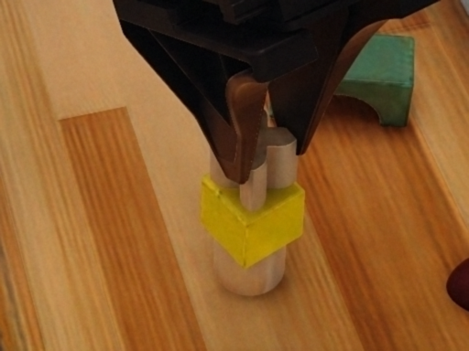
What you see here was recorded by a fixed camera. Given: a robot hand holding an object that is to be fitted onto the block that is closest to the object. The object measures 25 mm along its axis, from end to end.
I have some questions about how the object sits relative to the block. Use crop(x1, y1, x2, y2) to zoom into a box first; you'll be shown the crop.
crop(120, 100, 320, 300)
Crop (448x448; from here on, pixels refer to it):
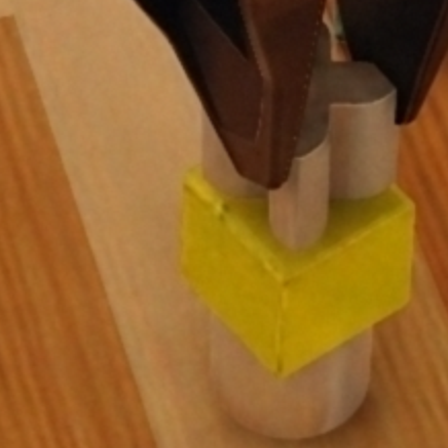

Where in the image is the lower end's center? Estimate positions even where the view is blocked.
[299, 177]

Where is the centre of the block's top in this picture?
[299, 186]

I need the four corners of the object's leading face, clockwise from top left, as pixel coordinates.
[197, 176], [300, 101], [400, 178], [297, 257]

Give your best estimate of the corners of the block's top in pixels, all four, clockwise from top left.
[181, 170], [311, 96], [417, 202], [285, 280]

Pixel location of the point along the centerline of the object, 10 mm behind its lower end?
[300, 139]

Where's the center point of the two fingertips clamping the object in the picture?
[334, 146]

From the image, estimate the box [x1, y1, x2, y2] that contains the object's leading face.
[197, 101, 400, 257]

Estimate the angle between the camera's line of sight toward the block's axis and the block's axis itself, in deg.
39

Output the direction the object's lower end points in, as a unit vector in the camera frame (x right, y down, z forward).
[-0.01, 0.64, 0.77]

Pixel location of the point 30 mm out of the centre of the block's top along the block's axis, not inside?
[303, 71]

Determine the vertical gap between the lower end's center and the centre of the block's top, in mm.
3.1

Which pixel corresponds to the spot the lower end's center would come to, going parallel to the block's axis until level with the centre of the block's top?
[298, 189]

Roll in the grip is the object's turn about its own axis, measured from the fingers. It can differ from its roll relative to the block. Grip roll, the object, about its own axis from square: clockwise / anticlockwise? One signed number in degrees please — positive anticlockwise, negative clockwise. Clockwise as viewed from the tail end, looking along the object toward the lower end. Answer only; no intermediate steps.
11

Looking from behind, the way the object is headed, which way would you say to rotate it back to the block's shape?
Clockwise.

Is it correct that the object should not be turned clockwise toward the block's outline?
No

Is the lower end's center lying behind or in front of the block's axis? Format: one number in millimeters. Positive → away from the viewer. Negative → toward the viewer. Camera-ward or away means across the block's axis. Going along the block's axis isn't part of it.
-0.6

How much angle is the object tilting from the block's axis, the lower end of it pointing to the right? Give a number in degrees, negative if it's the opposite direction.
0

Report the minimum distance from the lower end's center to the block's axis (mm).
0.6
